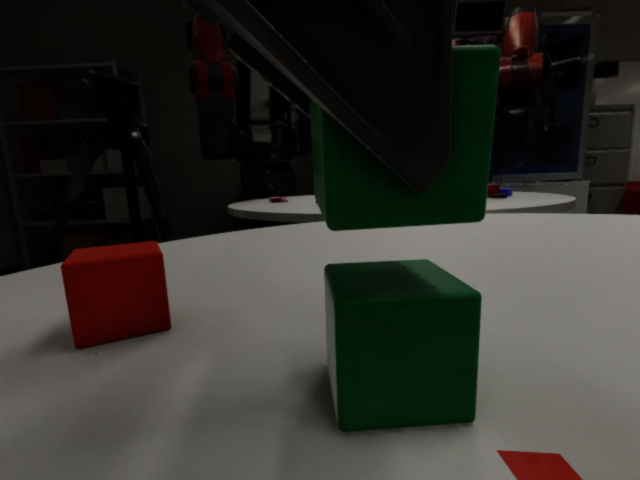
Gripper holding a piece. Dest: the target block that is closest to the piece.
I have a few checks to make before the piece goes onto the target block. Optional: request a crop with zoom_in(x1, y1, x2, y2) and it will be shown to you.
zoom_in(270, 130, 570, 430)
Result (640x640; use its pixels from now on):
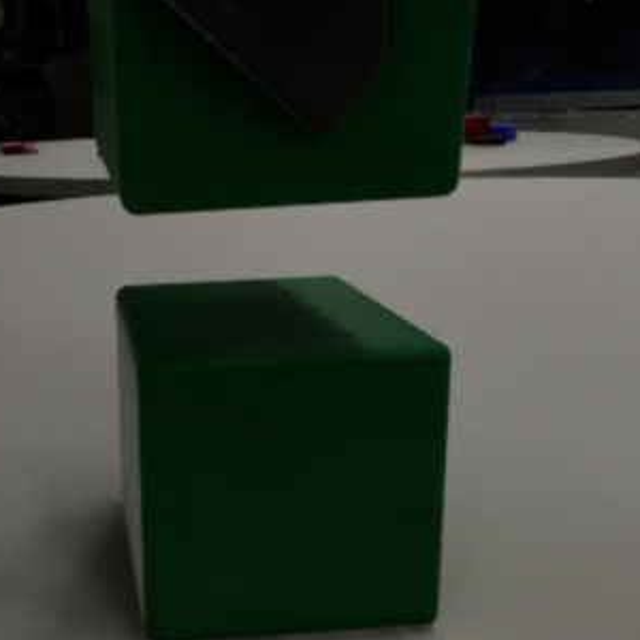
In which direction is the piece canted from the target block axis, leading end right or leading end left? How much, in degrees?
1 degree left
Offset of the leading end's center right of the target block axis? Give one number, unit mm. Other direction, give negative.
-1.4
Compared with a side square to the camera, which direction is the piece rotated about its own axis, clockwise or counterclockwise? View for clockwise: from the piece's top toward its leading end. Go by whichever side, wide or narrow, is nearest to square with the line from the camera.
counterclockwise
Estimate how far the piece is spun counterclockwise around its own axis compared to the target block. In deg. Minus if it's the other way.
1
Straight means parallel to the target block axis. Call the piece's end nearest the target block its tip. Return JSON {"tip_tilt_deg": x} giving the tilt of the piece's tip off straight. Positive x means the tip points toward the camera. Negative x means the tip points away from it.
{"tip_tilt_deg": -8}
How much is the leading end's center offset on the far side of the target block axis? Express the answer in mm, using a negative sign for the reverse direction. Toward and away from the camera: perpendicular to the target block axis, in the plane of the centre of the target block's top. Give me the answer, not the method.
-5.0
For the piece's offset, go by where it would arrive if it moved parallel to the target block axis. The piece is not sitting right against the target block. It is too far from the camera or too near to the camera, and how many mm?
Too near to the camera, by 5.0 mm.
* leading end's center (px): (248, 171)
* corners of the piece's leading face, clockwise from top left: (96, 151), (333, 137), (461, 199), (123, 220)
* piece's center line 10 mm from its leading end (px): (249, 113)
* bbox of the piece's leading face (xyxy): [96, 137, 461, 220]
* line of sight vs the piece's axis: 77 degrees
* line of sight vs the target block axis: 74 degrees
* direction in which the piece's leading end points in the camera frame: [0.04, 0.95, 0.31]
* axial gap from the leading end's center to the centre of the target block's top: 26.0 mm
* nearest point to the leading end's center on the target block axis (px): (256, 168)
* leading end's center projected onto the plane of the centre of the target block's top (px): (249, 316)
